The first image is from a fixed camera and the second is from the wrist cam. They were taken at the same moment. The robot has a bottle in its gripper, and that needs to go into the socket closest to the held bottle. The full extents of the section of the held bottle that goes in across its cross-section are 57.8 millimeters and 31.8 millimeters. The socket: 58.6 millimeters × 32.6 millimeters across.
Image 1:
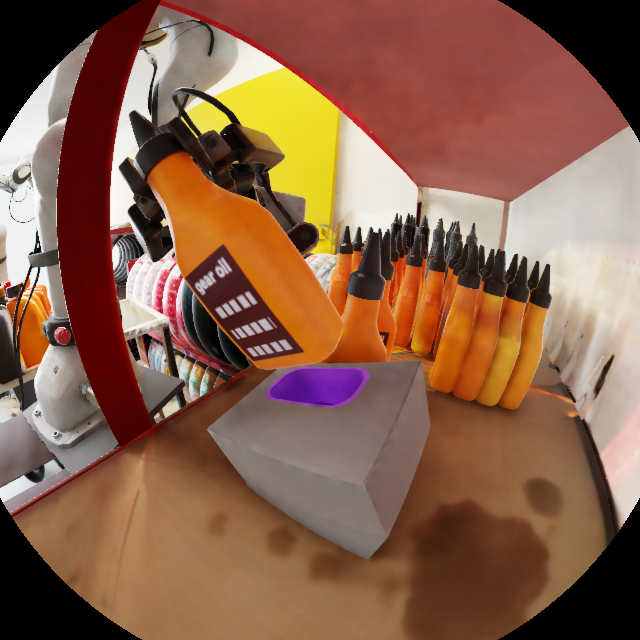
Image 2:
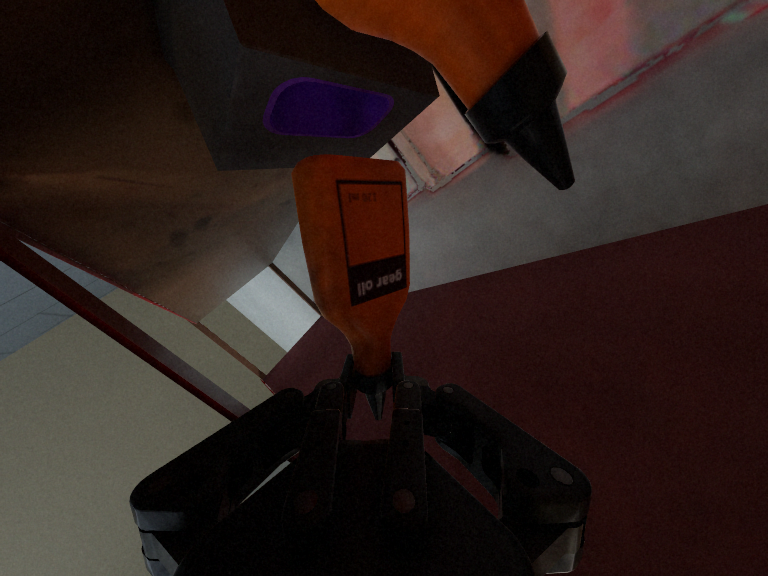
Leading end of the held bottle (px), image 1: (300, 349)
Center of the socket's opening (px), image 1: (313, 384)
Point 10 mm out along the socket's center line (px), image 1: (307, 369)
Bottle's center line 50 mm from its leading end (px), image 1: (242, 274)
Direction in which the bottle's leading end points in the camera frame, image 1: [0.52, 0.75, 0.41]
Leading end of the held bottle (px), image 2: (351, 163)
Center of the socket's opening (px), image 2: (334, 114)
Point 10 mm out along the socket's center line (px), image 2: (341, 136)
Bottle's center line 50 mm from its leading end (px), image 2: (362, 263)
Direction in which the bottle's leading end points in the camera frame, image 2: [-0.08, -0.95, -0.30]
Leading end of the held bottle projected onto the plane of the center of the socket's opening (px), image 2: (334, 114)
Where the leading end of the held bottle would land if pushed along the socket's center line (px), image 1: (314, 384)

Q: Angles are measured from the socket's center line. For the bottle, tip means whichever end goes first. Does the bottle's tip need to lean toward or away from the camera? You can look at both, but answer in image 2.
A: It needs to lean away from the camera.

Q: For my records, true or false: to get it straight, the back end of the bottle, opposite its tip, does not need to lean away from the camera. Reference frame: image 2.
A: True

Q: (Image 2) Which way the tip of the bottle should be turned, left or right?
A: It should be turned to the left.

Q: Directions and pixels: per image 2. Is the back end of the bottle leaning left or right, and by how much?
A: Left, 14.4°

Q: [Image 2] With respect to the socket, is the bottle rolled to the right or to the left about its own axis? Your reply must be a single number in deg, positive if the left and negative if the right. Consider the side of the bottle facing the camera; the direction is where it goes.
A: +3.1

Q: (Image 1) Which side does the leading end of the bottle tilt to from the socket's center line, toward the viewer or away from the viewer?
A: Away

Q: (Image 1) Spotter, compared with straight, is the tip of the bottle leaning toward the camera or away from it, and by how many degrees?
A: Away from the camera, 7.3°
